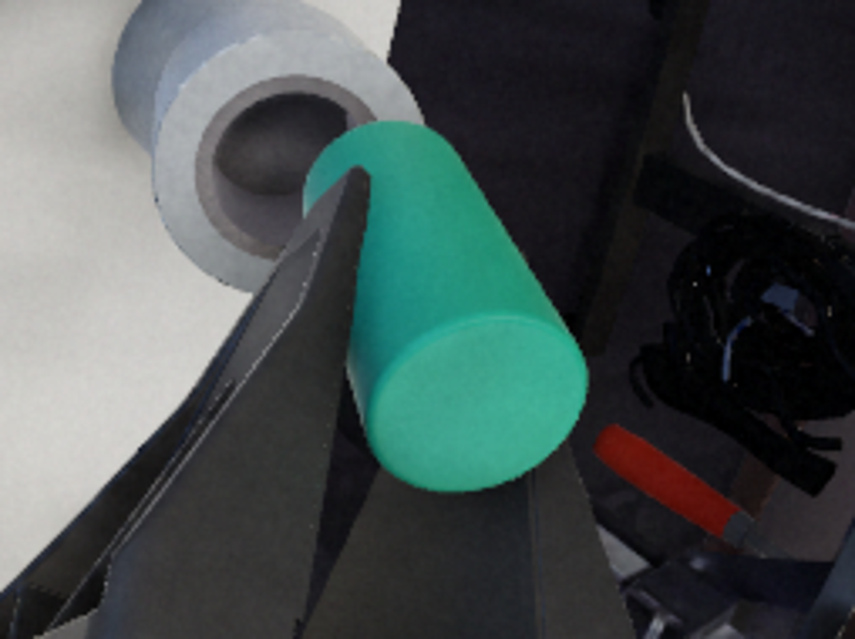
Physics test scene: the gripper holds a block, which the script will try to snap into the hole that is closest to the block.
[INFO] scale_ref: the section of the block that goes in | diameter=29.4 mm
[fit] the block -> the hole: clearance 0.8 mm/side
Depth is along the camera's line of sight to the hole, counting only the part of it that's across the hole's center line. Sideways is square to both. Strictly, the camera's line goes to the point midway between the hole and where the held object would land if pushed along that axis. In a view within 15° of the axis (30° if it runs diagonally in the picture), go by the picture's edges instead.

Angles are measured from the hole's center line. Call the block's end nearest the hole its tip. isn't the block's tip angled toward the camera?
yes

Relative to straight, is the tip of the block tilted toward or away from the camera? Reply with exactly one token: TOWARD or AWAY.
TOWARD
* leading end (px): (384, 194)
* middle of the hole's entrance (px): (293, 171)
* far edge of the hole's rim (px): (328, 237)
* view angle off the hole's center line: 19°
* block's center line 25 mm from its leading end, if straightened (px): (418, 247)
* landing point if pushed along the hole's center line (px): (365, 164)
